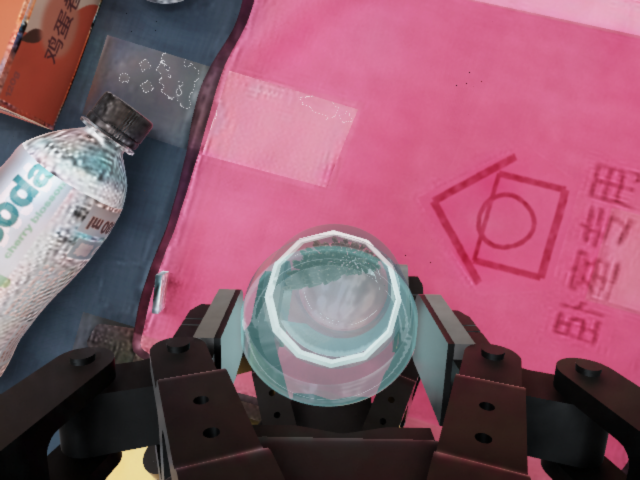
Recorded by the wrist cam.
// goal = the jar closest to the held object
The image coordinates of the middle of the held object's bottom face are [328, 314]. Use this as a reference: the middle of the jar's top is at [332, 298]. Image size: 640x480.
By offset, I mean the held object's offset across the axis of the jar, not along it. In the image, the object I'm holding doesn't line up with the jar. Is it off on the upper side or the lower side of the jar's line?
lower
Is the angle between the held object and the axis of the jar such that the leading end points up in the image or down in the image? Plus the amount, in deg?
Up, 22°
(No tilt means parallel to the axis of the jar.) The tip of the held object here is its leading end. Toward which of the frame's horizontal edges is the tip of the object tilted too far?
Toward the top edge
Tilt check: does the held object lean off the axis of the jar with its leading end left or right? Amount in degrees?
Left, 5°
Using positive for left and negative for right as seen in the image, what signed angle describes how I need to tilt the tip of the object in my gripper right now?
-5°
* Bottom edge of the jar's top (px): [332, 367]
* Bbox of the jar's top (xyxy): [266, 231, 399, 366]
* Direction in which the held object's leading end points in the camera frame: [-0.01, -0.32, 0.95]
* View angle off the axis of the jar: 4°
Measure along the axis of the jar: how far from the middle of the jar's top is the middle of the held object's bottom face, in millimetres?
Hard to tell from nearly end-on: about 12 to 31 mm. A look from the side would help.
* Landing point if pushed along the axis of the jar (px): [330, 310]
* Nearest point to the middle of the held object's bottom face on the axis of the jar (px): [329, 301]
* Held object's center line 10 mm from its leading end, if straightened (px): [326, 316]
